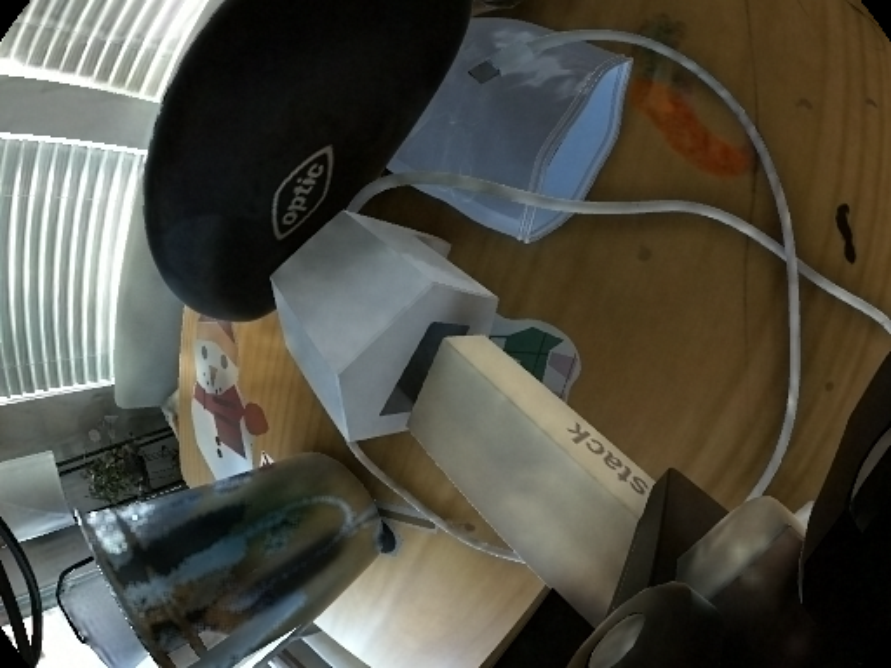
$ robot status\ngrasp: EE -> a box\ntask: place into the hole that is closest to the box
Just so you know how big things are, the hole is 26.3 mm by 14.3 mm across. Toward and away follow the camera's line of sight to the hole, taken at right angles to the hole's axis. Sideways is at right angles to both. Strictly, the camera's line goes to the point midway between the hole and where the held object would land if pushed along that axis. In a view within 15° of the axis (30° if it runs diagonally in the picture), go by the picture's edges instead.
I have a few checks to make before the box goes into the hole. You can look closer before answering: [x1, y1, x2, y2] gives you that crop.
[290, 200, 700, 610]
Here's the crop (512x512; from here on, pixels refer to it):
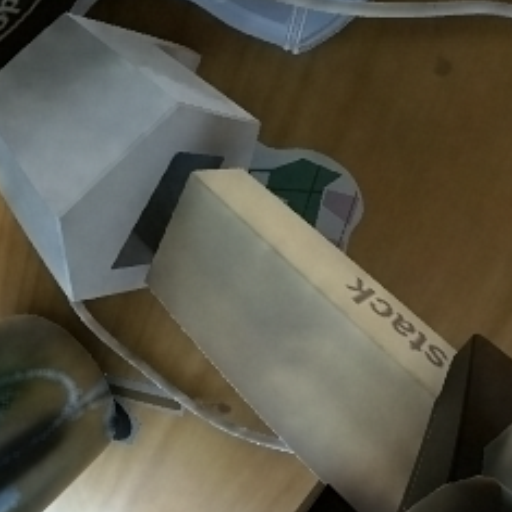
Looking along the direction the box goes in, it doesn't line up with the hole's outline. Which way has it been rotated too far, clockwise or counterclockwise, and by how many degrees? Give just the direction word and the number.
counterclockwise 8
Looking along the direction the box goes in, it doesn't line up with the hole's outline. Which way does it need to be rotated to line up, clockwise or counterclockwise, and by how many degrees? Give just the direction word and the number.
clockwise 8
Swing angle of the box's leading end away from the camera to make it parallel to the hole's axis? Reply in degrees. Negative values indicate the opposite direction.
-5
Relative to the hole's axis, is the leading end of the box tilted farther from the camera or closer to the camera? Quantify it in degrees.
5° farther
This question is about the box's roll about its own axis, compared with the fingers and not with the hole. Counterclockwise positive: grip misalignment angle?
+7°
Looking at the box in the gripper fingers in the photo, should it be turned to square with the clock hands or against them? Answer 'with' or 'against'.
with
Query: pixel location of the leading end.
x=191, y=225
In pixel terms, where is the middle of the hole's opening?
x=167, y=213
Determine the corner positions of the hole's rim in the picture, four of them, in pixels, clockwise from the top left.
x=176, y=151, x=226, y=156, x=161, y=261, x=109, y=270
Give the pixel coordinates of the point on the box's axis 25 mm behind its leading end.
x=288, y=324
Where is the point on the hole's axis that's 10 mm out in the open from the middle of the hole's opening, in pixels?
x=203, y=250
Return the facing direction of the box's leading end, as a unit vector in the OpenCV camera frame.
[-0.60, -0.54, 0.59]
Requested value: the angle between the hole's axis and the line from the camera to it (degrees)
61
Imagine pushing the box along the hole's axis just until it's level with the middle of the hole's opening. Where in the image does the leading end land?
x=174, y=208
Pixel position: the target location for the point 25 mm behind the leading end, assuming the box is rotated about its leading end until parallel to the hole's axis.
x=291, y=325
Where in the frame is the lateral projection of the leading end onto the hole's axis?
x=184, y=230
